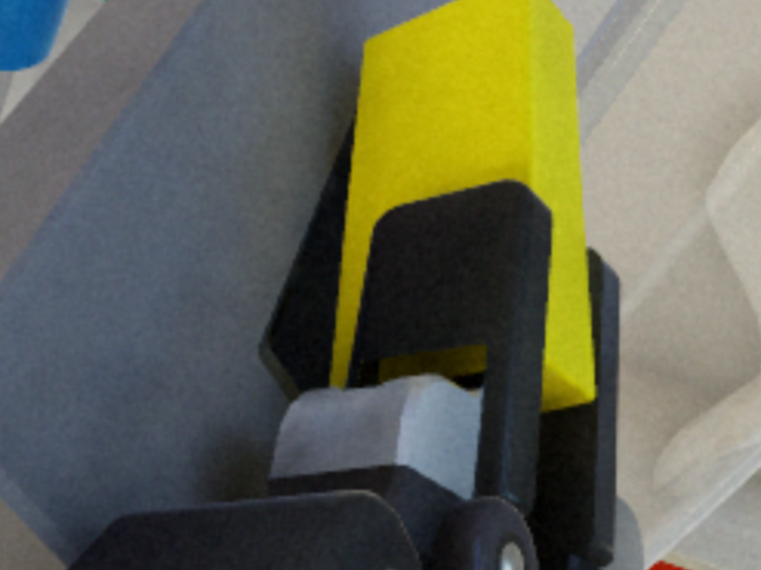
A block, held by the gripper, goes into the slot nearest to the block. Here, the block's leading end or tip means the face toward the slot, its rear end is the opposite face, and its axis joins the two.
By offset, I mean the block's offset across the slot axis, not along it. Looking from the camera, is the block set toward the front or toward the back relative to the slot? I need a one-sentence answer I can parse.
It is set toward the front.
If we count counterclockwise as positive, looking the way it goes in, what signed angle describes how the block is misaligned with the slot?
19°
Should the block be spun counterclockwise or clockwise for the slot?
Clockwise
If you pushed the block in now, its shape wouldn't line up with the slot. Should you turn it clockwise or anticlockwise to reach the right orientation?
Turn it clockwise.
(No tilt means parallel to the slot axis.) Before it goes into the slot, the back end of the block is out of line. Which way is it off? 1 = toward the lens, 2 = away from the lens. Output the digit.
1
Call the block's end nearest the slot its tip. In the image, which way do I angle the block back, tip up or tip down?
Tip up
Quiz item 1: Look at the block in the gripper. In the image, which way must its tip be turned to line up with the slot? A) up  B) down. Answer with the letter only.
A
